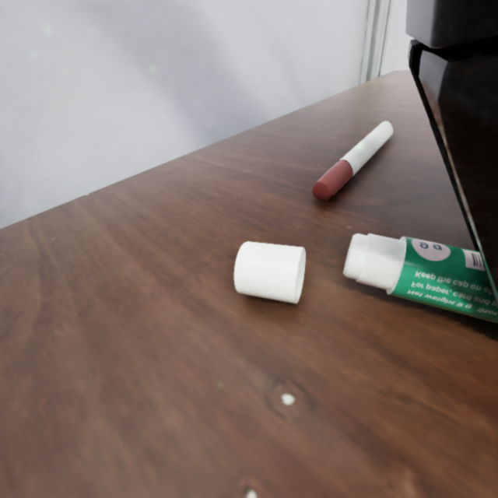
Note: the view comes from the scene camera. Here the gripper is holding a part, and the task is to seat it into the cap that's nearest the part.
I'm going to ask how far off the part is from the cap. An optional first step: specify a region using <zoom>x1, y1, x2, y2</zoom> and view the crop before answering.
<zoom>238, 90, 498, 350</zoom>
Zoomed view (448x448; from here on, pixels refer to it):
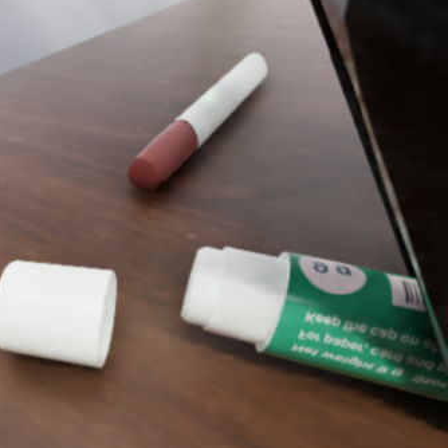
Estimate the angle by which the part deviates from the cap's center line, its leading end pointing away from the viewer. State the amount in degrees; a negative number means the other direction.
-1.7
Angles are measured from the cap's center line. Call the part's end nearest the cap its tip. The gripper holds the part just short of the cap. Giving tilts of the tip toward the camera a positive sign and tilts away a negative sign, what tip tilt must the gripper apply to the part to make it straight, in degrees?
-1.7°
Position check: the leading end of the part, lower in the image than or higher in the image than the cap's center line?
higher
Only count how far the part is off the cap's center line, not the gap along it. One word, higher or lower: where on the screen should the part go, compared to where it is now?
lower
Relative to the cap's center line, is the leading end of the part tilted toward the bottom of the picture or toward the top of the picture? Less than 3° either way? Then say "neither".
up
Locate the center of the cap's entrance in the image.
(108, 319)
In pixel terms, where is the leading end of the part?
(190, 283)
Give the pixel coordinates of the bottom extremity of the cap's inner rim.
(103, 361)
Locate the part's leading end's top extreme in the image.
(199, 245)
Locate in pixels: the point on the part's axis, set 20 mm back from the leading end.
(303, 309)
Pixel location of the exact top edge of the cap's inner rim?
(113, 277)
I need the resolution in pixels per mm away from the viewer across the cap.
0.7
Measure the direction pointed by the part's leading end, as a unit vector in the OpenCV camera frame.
[-0.93, -0.24, 0.29]
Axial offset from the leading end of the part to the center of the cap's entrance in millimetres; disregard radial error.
14.5 mm
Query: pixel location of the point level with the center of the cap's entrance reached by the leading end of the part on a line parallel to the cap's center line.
(114, 274)
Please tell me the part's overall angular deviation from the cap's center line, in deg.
7.2°
